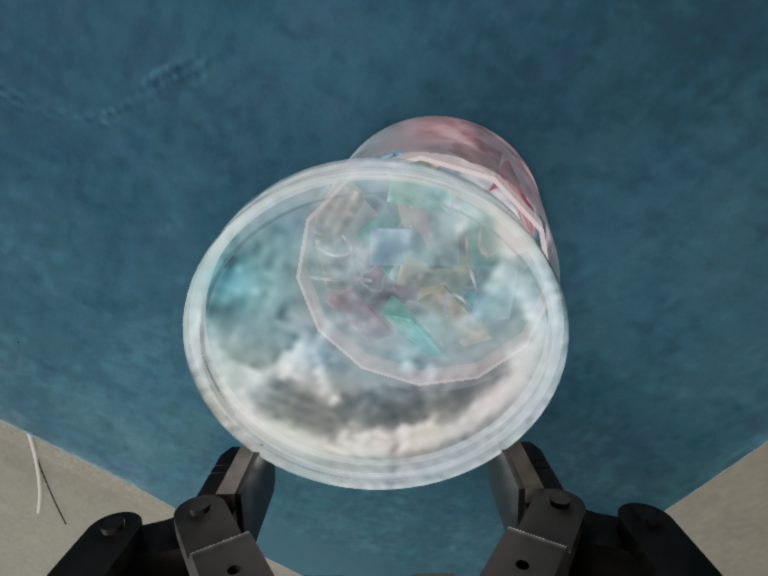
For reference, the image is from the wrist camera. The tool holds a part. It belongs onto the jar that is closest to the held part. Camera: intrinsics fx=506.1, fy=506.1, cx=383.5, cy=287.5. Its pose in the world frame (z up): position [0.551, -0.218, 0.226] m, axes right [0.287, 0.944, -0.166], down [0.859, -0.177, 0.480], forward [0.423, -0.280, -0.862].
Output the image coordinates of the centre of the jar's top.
(419, 284)
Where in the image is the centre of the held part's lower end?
(376, 334)
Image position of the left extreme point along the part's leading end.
(197, 301)
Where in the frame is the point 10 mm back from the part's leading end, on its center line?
(375, 355)
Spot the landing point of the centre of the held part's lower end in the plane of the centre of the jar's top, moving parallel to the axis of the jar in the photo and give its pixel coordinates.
(398, 267)
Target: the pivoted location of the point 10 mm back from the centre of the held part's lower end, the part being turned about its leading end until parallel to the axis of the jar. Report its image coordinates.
(370, 355)
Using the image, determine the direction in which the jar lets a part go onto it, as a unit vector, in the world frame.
[0.00, 0.00, -1.00]
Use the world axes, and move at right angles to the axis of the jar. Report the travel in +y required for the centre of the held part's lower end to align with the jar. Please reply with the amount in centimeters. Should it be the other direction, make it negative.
+0.59
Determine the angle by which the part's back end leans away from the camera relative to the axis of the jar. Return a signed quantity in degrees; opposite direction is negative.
-2.3
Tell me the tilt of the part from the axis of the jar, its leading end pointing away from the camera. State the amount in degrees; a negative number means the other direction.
+2.3
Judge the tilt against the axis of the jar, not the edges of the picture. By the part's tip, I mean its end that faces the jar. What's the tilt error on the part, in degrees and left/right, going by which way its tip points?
8.9° left
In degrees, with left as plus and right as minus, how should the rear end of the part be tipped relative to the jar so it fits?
+8.9°
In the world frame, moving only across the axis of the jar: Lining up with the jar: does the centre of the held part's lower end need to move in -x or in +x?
+x
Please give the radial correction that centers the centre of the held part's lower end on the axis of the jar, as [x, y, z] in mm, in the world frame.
[8.5, 5.9, 0.0]
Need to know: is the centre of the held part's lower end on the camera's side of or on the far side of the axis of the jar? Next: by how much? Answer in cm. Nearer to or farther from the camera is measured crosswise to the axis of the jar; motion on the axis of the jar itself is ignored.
Camera's side, 0.46 cm
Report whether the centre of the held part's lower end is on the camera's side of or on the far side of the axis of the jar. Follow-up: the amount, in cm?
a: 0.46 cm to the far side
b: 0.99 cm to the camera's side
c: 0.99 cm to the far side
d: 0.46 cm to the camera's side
d
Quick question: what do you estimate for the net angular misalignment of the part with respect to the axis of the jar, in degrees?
9.2 deg
